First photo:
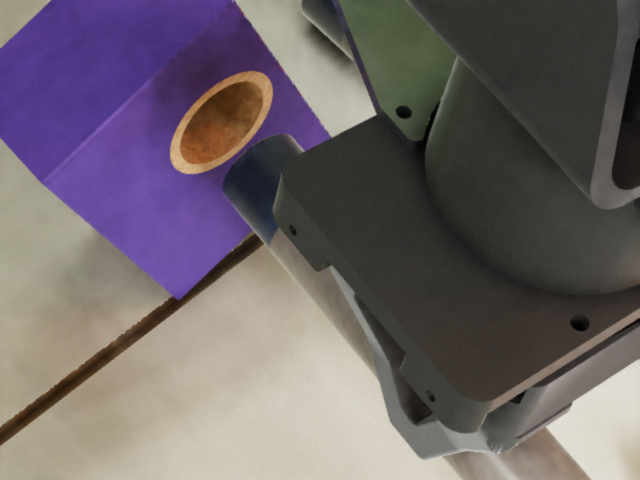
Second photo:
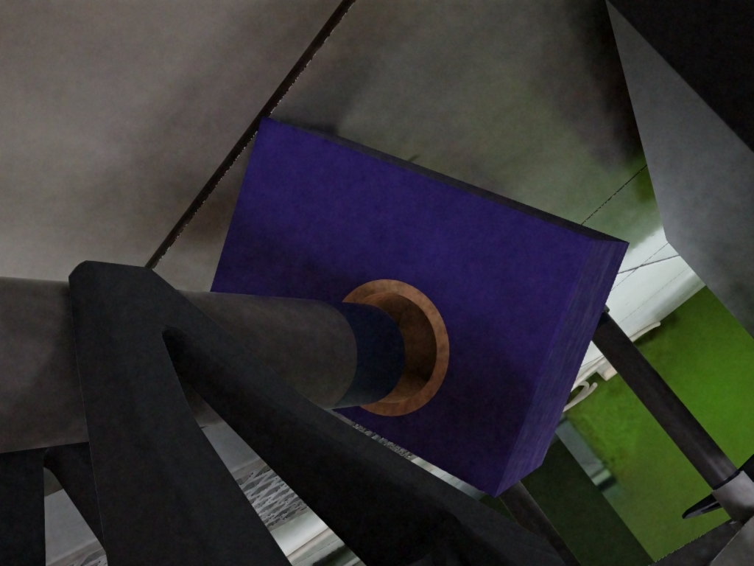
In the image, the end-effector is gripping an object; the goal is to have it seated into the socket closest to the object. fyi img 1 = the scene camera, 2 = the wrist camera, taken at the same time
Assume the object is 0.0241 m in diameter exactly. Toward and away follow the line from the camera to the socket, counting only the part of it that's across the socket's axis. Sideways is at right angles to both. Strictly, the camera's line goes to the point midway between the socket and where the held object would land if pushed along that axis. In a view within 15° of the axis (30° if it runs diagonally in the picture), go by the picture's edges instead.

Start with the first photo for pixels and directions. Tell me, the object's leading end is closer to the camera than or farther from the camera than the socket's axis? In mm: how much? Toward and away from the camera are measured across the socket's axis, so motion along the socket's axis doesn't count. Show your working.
The first photo: leading end at [257, 165], socket at [222, 123]
The second photo: leading end at [361, 353], socket at [386, 347]
Let g be the gap along the axis, d the offset away from the first photo's camera, and s the offset to the right in the first photo
s ≈ -1.3 mm
In the first photo it looks 14.7 mm out along the axis: 0.86 g + 0.5 d = 14.7
In the second photo it looks 0.3 mm across the axis (down is positive): -0.52 d + 0.86 s = 0.3
Solving: g = 18.7 mm, d = -2.7 mm
=> closer, 2.7 mm

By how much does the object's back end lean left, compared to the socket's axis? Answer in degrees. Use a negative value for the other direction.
+4

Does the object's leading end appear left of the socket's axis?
yes

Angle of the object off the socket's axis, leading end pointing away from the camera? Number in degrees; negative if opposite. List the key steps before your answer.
If it were straight, the object would be seen about 62° from end-on
It's seen about 65° from end-on
Its back end leans 65 - 62 = 3° farther from the camera, so its leading end points closer to the camera
=> -3
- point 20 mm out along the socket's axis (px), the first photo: [267, 169]
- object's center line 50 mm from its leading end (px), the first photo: [372, 299]
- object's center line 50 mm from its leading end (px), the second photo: [225, 357]
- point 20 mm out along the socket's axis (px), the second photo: [347, 355]
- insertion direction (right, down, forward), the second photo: [0.47, -0.02, 0.88]
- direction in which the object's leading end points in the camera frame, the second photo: [0.49, 0.06, 0.87]
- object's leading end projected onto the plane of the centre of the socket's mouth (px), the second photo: [396, 346]
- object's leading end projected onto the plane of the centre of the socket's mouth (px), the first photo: [215, 123]
